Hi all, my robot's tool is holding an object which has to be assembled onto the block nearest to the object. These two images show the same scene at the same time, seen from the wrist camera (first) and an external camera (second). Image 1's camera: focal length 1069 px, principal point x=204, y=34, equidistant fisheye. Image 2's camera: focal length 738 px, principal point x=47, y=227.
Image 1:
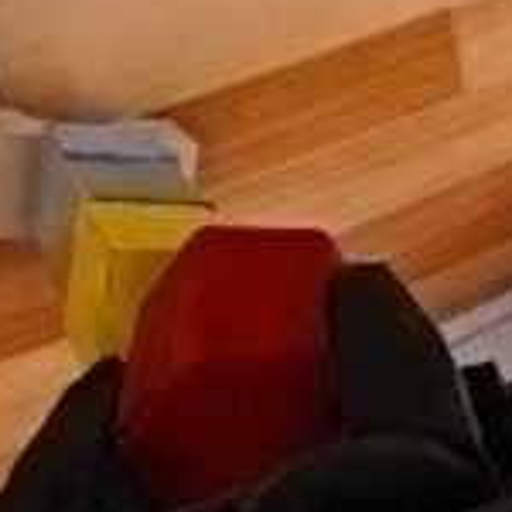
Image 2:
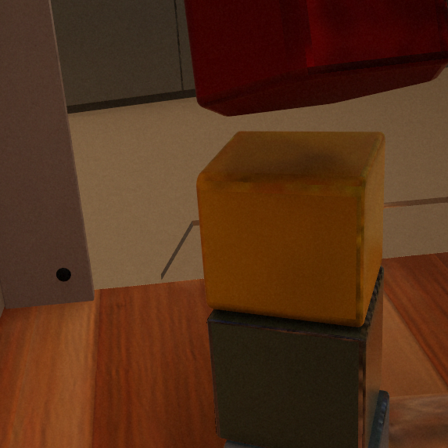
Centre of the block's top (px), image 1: x=172, y=322
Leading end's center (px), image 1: x=258, y=316
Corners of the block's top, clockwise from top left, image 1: x=111, y=246, x=253, y=252, x=228, y=390, x=91, y=389
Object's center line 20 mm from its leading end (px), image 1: x=256, y=379
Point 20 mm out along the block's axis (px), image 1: x=205, y=368
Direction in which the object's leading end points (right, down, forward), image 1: [0.05, -0.28, 0.96]
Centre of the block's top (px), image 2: x=292, y=151
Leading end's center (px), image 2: x=320, y=94
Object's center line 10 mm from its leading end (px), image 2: x=312, y=34
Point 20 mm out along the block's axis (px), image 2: x=289, y=45
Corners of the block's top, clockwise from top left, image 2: x=236, y=128, x=386, y=128, x=364, y=181, x=193, y=175
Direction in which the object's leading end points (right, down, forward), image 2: [0.13, 0.99, 0.01]
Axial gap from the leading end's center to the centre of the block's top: 14 mm
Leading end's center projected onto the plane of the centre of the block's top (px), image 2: x=321, y=173
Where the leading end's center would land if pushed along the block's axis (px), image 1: x=232, y=287
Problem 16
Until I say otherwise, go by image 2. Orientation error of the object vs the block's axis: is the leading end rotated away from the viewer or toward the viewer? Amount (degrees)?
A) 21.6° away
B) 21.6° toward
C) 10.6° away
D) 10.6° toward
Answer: B
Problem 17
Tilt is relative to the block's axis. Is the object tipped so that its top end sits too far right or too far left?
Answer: left
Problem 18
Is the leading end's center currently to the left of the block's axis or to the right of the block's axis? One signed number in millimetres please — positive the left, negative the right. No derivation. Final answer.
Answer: -5
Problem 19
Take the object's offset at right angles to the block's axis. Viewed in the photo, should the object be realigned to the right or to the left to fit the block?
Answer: Left
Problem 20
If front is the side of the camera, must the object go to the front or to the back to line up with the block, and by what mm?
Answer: To the back, 12 mm.
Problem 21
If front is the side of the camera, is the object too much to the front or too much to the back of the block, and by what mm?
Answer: Too much to the front, 12 mm.
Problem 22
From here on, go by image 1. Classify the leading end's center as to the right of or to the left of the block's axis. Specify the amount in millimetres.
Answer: 12 mm right
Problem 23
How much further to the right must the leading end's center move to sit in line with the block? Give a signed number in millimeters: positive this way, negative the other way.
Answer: -12
